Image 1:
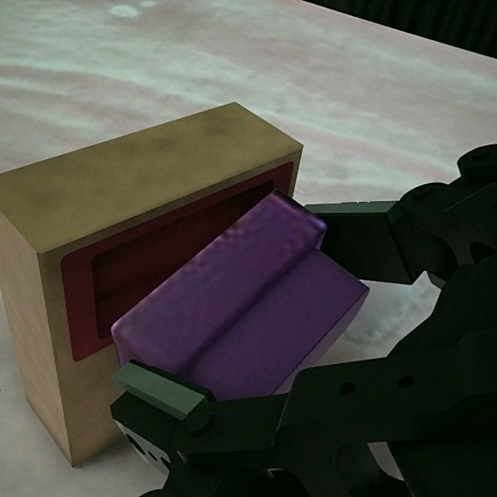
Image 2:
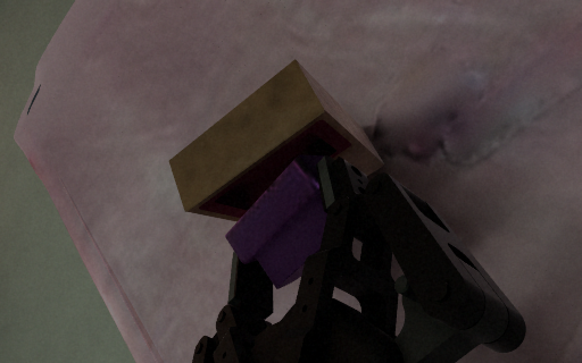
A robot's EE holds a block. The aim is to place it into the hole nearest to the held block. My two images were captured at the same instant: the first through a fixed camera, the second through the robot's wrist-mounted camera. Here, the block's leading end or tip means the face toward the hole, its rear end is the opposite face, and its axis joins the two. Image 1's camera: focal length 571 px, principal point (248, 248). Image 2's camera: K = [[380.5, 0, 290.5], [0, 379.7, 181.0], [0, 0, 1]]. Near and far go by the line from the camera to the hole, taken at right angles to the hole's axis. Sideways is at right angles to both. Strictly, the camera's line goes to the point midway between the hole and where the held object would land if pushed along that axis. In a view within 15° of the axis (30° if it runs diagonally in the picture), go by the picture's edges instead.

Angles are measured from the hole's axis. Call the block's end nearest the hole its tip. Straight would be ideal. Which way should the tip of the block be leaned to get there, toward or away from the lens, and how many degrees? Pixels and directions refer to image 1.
Away from the lens, 12.0°
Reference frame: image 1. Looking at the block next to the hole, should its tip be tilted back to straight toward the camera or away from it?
Its tip should be tilted back away from the camera.
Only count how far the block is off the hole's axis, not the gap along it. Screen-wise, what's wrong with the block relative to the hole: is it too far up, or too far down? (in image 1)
It's too far down on the screen.
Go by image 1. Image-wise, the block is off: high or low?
Low
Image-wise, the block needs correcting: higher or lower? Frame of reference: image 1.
Higher
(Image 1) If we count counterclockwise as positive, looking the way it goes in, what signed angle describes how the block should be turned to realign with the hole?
-11.0°
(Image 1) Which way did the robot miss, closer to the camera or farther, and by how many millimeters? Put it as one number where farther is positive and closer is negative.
-3.6 mm
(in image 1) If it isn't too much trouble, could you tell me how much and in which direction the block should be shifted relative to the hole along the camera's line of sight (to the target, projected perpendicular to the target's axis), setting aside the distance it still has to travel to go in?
3.6 mm away from the camera
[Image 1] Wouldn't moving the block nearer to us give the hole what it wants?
No
